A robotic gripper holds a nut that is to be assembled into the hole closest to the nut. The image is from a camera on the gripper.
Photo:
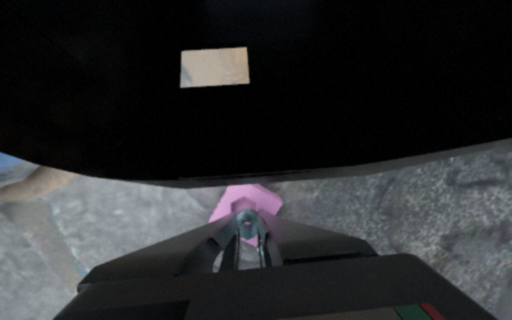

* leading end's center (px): (247,218)
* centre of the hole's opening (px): (243,210)
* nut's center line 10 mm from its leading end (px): (247,226)
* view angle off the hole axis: 23.4 degrees
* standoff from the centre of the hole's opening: 15 mm
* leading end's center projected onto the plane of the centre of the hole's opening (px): (247,210)
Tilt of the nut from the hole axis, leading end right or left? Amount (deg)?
0.6 degrees right
